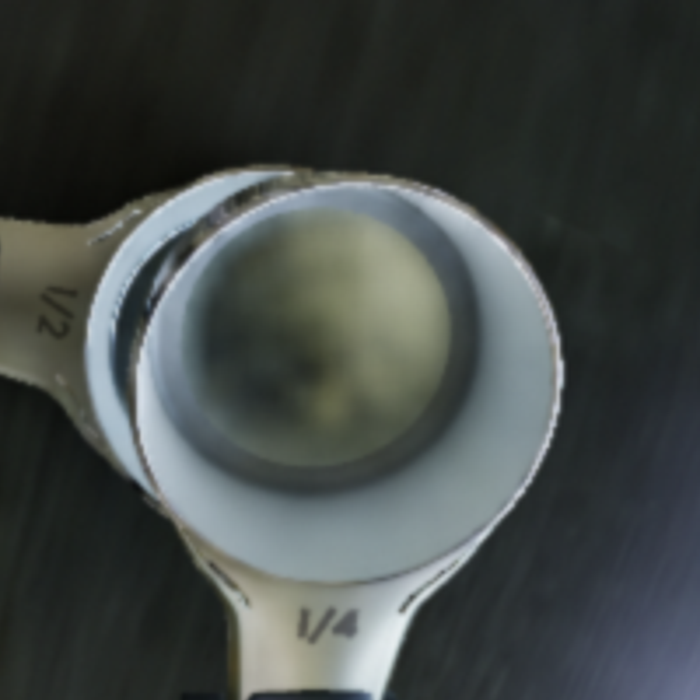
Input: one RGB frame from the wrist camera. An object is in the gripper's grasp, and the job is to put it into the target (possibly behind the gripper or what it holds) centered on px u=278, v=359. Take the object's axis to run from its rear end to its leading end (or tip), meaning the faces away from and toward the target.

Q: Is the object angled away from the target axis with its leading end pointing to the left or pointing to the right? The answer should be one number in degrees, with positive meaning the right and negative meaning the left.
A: 0

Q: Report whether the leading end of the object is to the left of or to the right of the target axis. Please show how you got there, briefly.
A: Leading end at [317, 341], target at [278, 359]
Gap along the axis ≈ 28.5 mm
Pushed straight in, it lands at [285, 334]
Its miss has a component of 5.8 px to the right
Scale that way ≈ 5.36 px/mm
Offset = 5.8 / 5.36 = 1.1 mm
=> Right

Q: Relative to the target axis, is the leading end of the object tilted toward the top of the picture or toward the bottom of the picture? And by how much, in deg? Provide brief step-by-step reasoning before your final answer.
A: Leading end at [317, 341]
20 mm back along its center line: [345, 384]
If it were straight, that would be at [348, 347]
The difference has a component of 37.8 px toward the bottom of the picture
At about 7.34 px/mm, that's 37.8 / 7.34 = 5.1 mm
Its rear end leans asin(5.1 / 20) = 15° that way, so its leading end points toward the top of the picture
=> Up, 15°

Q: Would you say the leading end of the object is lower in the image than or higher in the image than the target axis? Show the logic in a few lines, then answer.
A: Leading end at [317, 341], target at [278, 359]
Gap along the axis ≈ 28.5 mm
Pushed straight in, it lands at [285, 334]
Its miss has a component of 25.3 px toward the top of the picture
Scale that way ≈ 5.36 px/mm
Offset = 25.3 / 5.36 = 4.7 mm
=> Higher
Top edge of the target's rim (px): [281, 172]
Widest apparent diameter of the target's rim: 370 px
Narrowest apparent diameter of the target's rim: 364 px
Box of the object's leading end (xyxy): [145, 171, 480, 493]
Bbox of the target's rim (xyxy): [88, 172, 456, 541]
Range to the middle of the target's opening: 17.6 cm
